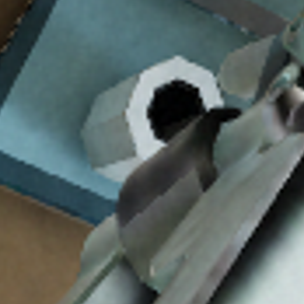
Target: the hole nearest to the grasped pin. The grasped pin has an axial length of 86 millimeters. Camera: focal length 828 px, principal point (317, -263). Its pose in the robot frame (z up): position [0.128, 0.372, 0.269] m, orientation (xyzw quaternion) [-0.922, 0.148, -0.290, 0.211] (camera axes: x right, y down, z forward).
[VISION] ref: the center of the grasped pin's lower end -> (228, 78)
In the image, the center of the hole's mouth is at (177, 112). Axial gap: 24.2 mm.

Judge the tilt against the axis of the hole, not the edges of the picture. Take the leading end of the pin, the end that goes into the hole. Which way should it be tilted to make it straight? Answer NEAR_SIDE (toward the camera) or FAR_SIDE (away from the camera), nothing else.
FAR_SIDE
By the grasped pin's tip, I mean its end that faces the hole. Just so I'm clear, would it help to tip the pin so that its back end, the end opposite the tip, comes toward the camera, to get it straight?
Yes
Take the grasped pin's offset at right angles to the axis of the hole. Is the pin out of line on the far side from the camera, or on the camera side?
On the far side from the camera, 3 mm.
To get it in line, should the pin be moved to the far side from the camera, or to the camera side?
To the camera side, 3 mm.
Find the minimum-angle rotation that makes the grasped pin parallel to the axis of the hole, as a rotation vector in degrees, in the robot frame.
[-2, -7, 0]
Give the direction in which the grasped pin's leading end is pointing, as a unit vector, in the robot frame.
[-0.11, 0.04, -0.99]
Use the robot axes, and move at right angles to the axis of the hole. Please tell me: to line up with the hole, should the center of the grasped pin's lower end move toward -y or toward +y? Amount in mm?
2 mm -y
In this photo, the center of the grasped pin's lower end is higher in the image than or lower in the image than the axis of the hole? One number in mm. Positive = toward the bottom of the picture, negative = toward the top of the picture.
-2
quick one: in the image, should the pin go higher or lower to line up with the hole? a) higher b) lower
b
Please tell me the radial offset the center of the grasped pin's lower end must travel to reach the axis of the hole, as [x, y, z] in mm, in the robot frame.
[-3.2, -2.2, 0.0]
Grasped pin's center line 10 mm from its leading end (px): (254, 69)
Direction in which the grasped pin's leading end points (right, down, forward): [-0.57, 0.45, 0.68]
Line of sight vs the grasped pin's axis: 31 degrees
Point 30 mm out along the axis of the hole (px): (230, 90)
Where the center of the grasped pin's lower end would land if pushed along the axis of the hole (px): (186, 96)
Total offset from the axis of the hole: 4 mm
